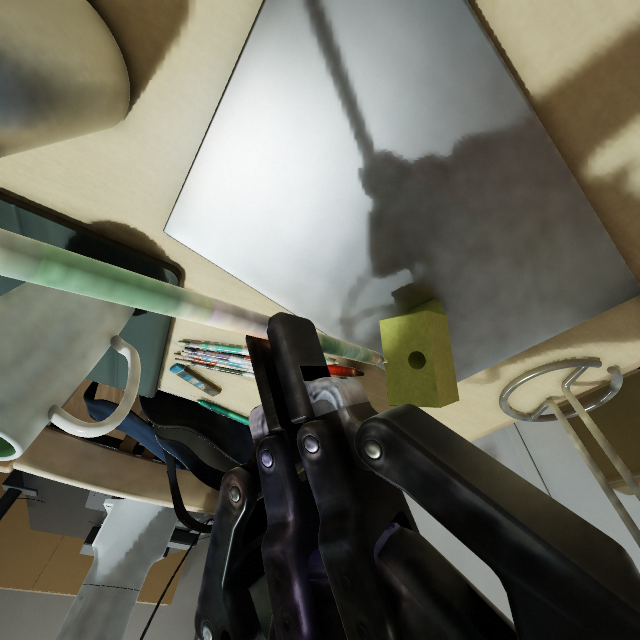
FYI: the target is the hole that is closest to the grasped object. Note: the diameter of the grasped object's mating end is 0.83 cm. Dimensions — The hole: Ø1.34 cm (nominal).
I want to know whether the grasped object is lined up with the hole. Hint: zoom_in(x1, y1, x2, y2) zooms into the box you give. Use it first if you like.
zoom_in(340, 290, 440, 390)
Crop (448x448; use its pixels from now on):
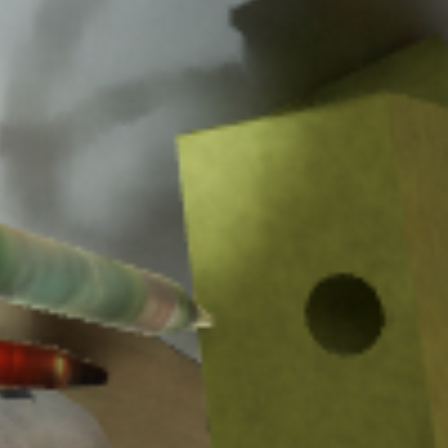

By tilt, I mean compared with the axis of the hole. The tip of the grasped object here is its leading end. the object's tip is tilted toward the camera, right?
no

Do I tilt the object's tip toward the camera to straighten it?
Yes.

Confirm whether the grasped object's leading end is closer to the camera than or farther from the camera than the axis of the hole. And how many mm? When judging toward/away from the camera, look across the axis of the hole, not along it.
5 mm farther

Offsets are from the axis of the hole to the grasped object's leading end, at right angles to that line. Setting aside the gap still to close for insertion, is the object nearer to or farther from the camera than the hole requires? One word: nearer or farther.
farther

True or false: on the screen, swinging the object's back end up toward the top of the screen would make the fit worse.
True

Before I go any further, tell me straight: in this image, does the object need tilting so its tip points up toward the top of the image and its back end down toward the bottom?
Yes
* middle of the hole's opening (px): [343, 314]
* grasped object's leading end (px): [209, 320]
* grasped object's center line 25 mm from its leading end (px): [132, 298]
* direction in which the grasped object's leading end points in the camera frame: [0.60, 0.23, 0.77]
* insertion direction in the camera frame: [0.69, 0.08, 0.72]
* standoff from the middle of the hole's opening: 34 mm
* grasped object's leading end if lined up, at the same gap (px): [241, 319]
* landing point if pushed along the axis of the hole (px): [314, 315]
